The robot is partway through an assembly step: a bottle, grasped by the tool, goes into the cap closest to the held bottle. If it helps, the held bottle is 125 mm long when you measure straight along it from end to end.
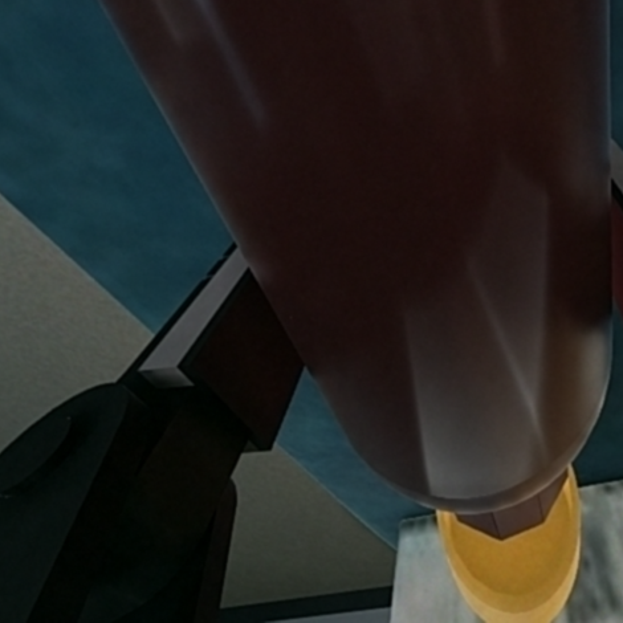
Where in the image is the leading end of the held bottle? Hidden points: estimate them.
[496, 426]

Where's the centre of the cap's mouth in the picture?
[504, 482]

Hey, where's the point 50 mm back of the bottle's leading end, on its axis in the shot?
[463, 292]

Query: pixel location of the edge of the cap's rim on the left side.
[442, 493]

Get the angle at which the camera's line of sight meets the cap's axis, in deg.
20°

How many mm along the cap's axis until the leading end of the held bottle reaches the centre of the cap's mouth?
32 mm

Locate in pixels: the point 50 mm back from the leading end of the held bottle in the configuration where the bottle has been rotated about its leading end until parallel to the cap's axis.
[476, 286]

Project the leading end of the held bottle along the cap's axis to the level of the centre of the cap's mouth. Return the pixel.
[506, 489]

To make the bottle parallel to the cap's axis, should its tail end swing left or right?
Right

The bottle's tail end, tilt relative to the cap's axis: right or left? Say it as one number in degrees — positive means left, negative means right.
3

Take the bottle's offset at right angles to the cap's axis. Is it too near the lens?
Yes

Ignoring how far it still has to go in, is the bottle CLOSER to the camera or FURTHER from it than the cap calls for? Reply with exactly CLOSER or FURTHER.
CLOSER

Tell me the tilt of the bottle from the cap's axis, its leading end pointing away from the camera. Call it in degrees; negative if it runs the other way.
1

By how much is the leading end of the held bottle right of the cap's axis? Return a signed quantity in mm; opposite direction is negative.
0

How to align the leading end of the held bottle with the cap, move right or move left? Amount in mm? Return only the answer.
0 mm
